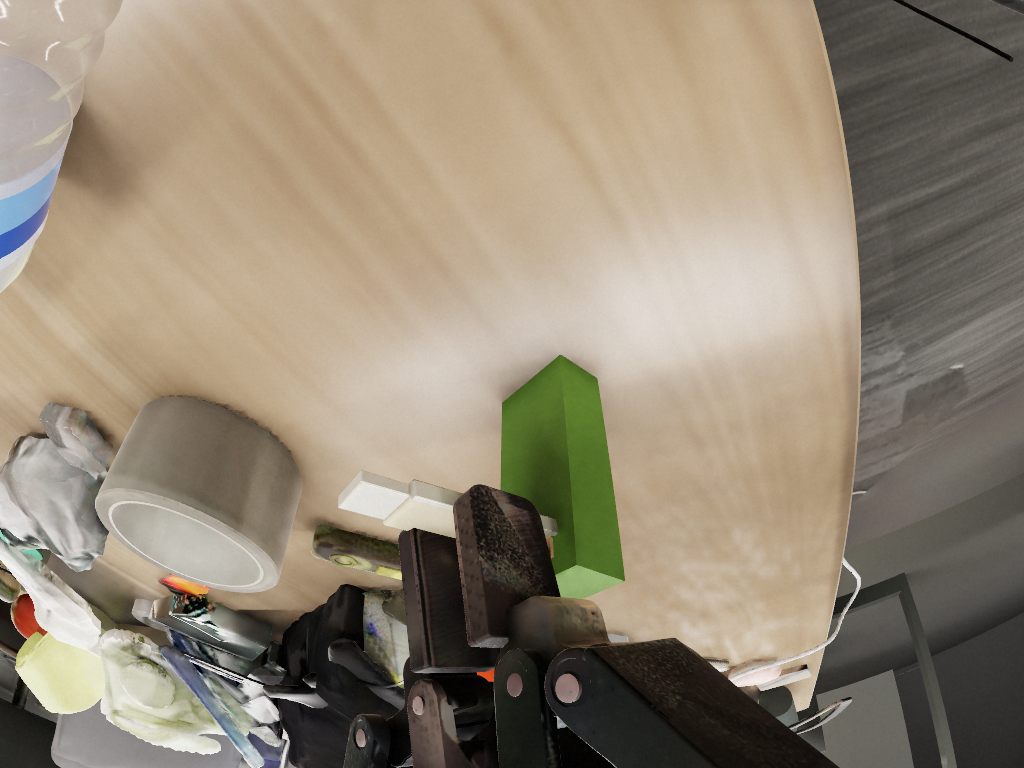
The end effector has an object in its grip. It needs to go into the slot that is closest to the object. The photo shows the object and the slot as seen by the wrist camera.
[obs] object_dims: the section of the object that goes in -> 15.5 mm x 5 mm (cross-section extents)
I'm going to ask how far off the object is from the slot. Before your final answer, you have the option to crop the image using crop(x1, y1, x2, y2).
crop(310, 340, 600, 630)
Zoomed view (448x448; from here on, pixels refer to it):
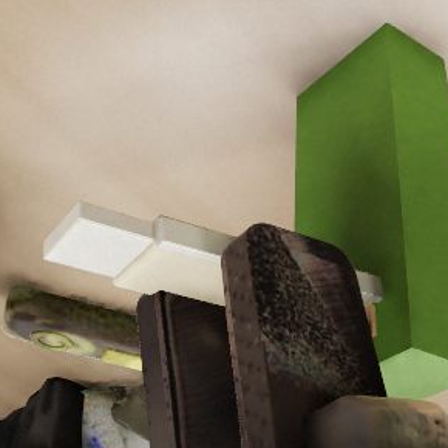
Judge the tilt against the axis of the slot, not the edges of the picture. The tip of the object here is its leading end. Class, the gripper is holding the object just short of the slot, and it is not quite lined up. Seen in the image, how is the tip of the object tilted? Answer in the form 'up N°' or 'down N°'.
up 6.6°
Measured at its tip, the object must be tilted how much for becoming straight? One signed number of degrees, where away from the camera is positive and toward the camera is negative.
-5.2°
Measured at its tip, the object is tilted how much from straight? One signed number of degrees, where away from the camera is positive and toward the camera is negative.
+5.2°
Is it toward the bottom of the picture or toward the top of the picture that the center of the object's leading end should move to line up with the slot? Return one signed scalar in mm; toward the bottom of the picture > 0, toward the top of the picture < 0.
5.9
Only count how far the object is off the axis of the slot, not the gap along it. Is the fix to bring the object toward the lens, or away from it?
Away from the lens, 0.9 mm.
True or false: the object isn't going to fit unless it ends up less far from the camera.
False
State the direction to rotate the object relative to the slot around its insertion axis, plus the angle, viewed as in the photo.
clockwise, 5.7°
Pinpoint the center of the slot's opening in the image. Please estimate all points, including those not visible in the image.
[339, 336]
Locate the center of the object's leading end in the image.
[352, 305]
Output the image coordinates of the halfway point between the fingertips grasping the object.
[239, 270]
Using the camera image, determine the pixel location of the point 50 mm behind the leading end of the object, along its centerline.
[95, 241]
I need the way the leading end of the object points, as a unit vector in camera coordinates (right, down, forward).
[0.76, 0.34, 0.56]
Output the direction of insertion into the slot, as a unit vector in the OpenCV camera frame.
[0.77, 0.45, 0.45]
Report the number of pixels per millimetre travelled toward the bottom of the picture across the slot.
5.6
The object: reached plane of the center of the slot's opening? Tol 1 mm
Yes
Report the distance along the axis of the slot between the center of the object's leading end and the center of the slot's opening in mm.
0.3 mm
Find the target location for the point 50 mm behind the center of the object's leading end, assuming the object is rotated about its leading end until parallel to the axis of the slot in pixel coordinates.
[98, 200]
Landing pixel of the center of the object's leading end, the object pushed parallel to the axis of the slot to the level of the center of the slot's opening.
[354, 306]
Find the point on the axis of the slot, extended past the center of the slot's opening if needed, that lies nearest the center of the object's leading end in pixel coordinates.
[338, 335]
